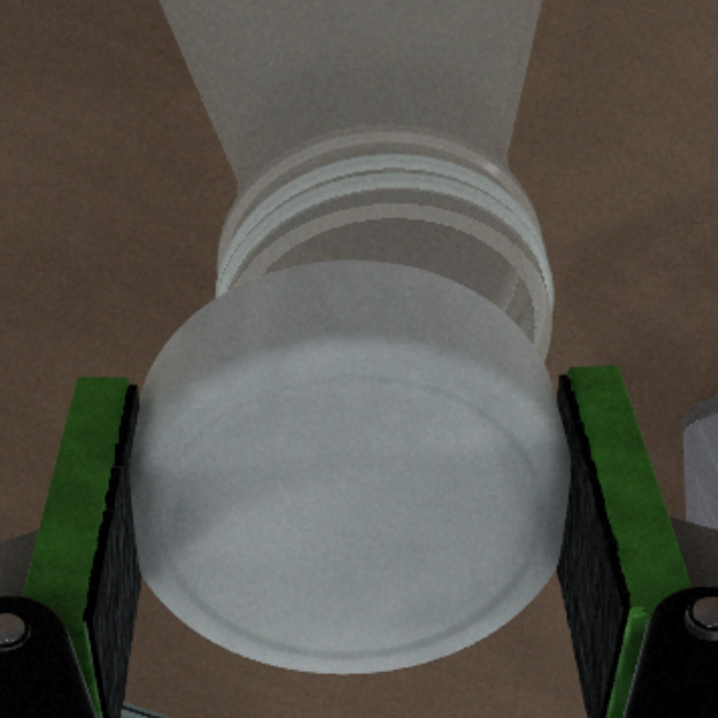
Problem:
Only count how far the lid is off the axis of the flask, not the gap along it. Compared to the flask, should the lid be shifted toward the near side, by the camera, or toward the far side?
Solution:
Toward the near side, 3 mm.

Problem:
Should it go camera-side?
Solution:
Yes.

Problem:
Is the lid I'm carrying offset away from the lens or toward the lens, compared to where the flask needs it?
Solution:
It's offset away from the lens.

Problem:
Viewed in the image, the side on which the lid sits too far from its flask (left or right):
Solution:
Left

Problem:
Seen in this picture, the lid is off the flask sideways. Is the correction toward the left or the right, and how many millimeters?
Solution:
Toward the right, 6 mm

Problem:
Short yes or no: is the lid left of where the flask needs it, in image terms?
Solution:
Yes

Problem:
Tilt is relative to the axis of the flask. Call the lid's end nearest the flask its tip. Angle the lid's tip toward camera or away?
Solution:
toward

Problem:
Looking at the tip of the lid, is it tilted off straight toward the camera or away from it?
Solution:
Away

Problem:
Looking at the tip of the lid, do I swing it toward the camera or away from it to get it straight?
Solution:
Toward
